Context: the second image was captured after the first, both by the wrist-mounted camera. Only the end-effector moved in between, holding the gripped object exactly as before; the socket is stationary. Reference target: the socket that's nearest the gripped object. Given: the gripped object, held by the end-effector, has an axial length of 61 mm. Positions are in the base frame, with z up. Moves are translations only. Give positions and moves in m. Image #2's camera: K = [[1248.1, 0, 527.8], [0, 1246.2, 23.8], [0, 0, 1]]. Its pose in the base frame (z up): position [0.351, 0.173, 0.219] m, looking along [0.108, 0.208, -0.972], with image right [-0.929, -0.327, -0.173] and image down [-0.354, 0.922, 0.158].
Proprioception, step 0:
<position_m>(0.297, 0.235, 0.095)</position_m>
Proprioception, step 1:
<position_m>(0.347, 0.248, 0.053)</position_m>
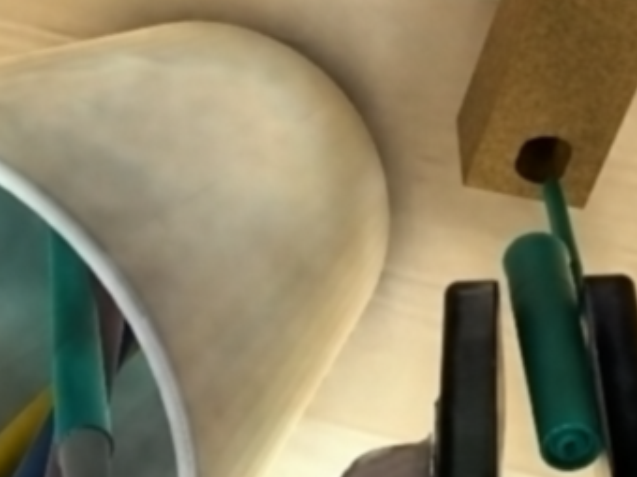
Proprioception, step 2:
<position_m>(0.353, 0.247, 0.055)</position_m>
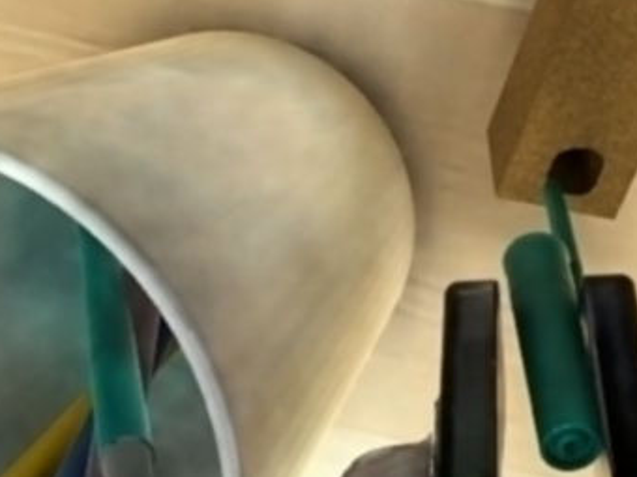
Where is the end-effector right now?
(0.353, 0.247, 0.055)
